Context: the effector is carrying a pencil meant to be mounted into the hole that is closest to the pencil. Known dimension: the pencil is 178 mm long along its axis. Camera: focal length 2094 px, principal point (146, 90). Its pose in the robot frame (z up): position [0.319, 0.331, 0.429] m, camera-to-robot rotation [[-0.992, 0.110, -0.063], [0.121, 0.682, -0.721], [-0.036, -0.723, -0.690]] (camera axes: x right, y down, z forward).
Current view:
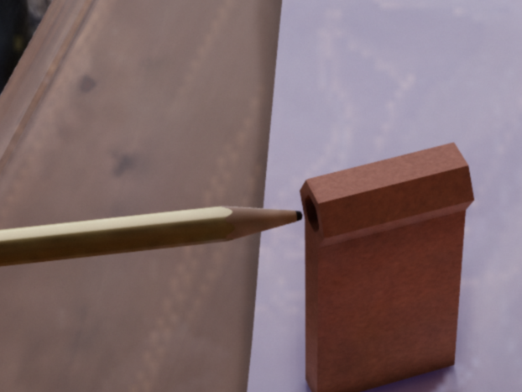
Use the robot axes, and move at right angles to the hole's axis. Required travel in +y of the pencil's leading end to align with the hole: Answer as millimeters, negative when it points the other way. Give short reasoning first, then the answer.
Move down in the image ≈ 0.2 mm, along [-0.13, 0.74, -0.66]
Move away from the camera ≈ -0.6 mm, along [0.12, -0.65, -0.76]
y: 0.2 × 0.74 + -0.6 × -0.65 = 0.5 mm
So: 0.5
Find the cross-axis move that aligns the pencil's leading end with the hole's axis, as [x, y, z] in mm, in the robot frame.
[-0.1, 0.5, 0.3]
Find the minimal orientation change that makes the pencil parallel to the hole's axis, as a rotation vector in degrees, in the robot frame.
[-1, 5, 5]
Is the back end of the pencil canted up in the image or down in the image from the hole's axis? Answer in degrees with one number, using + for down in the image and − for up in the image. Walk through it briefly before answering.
Leading end at (302, 215)
50 mm back along its center line: (67, 241)
If it were straight, that would be at (72, 273)
The difference has a component of 32.9 px up in the image
At about 4.9 px/mm, that's 32.9 / 4.9 = 6.7 mm
Its back end leans asin(6.7 / 50) = 8° that way, so its leading end points down in the image
So: -8
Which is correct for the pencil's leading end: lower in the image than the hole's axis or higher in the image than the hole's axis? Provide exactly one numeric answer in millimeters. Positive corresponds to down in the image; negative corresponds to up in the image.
-0.2
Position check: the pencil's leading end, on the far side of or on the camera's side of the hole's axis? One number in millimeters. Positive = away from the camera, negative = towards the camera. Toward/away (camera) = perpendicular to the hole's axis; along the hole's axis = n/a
0.6
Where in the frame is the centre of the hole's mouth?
(311, 214)
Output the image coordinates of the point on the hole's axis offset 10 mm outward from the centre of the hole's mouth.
(266, 225)
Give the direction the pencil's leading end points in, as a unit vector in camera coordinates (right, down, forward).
[0.98, -0.09, 0.19]
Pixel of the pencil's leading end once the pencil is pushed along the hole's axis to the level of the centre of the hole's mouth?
(311, 213)
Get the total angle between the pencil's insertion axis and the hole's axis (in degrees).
8
